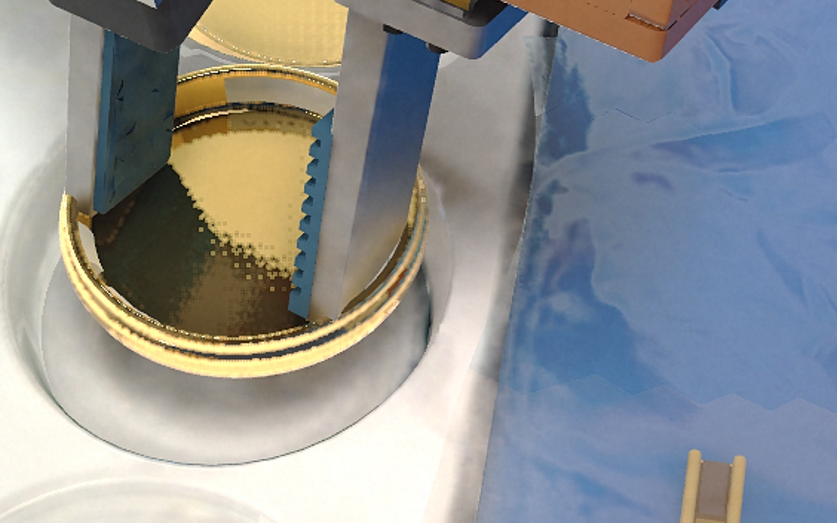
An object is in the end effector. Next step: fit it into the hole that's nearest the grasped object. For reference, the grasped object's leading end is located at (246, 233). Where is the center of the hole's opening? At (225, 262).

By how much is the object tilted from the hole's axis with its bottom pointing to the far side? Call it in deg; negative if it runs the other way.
-1
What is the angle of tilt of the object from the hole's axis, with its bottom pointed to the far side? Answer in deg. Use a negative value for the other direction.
-1
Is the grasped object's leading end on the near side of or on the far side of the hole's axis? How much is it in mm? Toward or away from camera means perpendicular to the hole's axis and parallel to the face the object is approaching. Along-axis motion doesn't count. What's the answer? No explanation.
3.1 mm to the far side
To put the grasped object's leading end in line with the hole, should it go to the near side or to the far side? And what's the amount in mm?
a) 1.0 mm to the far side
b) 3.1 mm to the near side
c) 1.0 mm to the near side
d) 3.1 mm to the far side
b
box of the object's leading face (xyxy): [69, 96, 424, 382]
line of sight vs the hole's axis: 36°
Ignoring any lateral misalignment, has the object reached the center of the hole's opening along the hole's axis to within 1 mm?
no
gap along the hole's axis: 3.8 mm
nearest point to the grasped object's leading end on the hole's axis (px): (223, 250)
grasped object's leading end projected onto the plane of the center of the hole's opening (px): (248, 245)
